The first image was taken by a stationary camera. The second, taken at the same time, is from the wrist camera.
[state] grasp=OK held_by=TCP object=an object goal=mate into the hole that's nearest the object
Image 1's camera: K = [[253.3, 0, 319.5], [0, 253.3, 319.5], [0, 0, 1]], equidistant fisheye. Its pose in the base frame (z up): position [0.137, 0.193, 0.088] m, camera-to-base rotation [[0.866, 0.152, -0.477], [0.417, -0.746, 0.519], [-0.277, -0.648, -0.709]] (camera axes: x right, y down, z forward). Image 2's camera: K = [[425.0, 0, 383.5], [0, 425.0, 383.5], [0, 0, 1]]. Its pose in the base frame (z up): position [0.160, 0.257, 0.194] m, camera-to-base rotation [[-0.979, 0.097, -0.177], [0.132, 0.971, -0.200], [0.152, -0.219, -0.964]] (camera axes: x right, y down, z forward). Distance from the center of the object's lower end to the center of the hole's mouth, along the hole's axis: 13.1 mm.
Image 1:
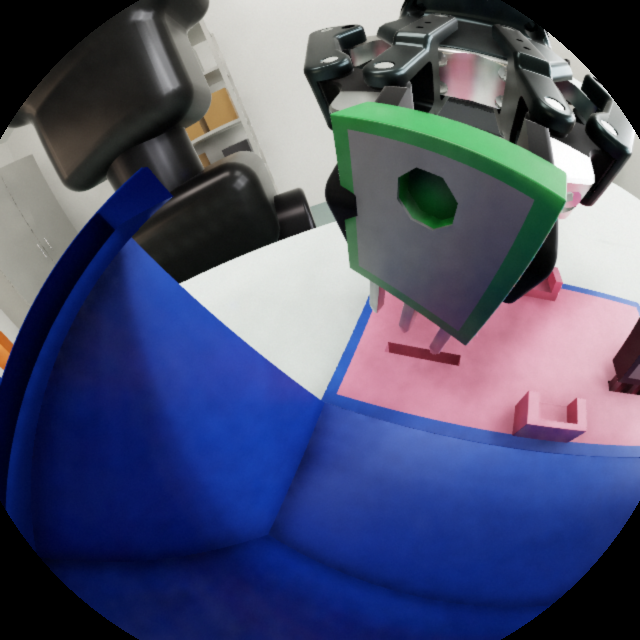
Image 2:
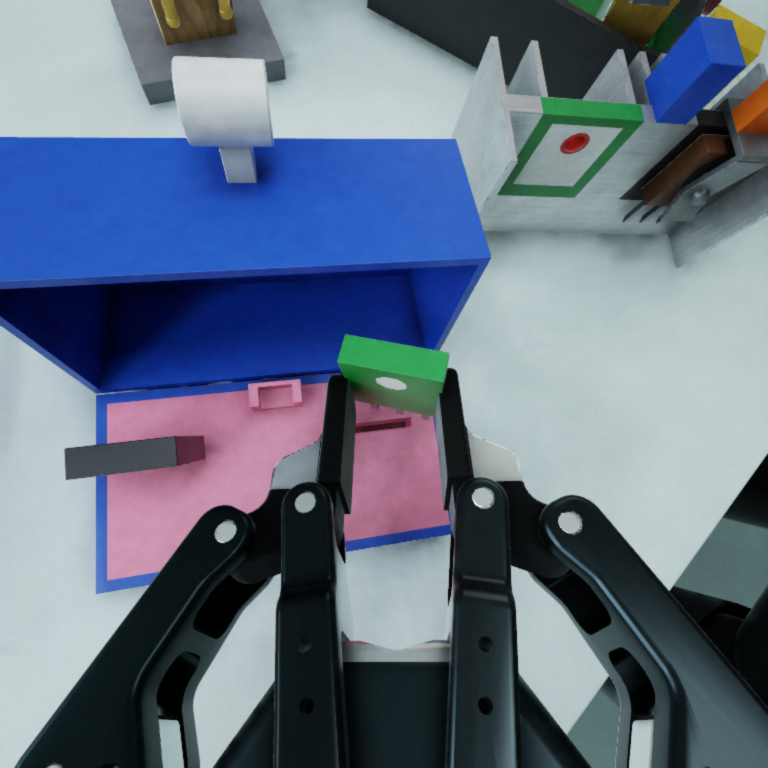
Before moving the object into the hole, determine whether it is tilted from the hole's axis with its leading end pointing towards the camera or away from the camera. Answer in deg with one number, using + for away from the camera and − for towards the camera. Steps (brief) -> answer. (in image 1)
If it were straight, the object would be seen about 38° from end-on
It's seen about 27° from end-on
Its back end leans 38 - 27 = 11° towards the camera, so its leading end points away from the camera
Answer: 11
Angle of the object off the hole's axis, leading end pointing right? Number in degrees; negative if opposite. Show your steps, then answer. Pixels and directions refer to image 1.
Leading end at [404, 331]
30 mm back along its center line: [424, 258]
If it were straight, that would be at [396, 236]
The difference has a component of 26.8 px right
At about 5.23 px/mm, that's 26.8 / 5.23 = 5.1 mm
Its back end leans asin(5.1 / 30) = 10° that way, so its leading end points left
Answer: -10
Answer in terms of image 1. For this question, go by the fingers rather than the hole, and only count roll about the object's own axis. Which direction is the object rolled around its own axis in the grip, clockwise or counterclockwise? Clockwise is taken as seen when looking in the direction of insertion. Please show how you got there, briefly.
Across its leading end, its midline runs from [373, 309] to [435, 353]
Square in the fingers, that would run from [368, 316] to [439, 345]
So it's rolled about 15° clockwise
Answer: clockwise
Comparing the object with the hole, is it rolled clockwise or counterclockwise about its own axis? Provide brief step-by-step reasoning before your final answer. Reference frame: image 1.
Across its leading end, its midline runs from [373, 309] to [435, 353]
Matched to the hole, that would run from [367, 320] to [440, 341]
So it's rolled about 21° clockwise
Answer: clockwise
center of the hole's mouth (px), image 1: [422, 353]
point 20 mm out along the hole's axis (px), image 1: [425, 311]
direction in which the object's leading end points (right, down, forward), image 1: [0.16, 0.47, 0.87]
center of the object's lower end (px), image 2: [401, 413]
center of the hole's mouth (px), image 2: [383, 425]
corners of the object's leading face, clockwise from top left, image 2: [375, 405], [428, 416], [427, 421], [373, 410]
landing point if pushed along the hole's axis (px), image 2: [395, 418]
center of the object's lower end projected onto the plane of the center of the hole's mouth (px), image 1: [404, 356]
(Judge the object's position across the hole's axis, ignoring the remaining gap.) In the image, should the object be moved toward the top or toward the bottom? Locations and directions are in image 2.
Bottom
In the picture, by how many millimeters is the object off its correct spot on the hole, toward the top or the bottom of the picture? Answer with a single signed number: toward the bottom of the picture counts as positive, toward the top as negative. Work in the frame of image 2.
-3.0 mm
